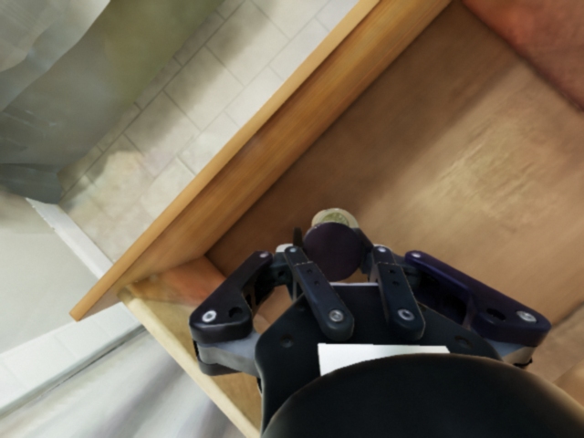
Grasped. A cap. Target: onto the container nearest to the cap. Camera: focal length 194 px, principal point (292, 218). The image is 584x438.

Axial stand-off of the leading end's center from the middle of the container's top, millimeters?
Can't tell exactly when looking along the axis: probably 17 to 36 mm. A side view would settle it.
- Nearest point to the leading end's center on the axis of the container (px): (341, 233)
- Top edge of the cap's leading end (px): (329, 220)
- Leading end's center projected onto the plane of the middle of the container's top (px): (326, 244)

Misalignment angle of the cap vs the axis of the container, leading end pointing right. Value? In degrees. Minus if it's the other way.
-4
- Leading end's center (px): (329, 249)
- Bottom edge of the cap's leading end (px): (328, 276)

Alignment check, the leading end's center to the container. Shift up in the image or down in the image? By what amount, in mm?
12.0 mm up

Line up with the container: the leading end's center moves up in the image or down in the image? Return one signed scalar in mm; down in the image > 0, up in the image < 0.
-12.0
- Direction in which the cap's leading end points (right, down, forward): [0.01, -0.05, 1.00]

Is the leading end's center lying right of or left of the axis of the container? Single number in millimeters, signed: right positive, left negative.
-9.6

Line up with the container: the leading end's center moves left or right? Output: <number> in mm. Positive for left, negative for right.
-9.6
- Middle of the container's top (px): (337, 231)
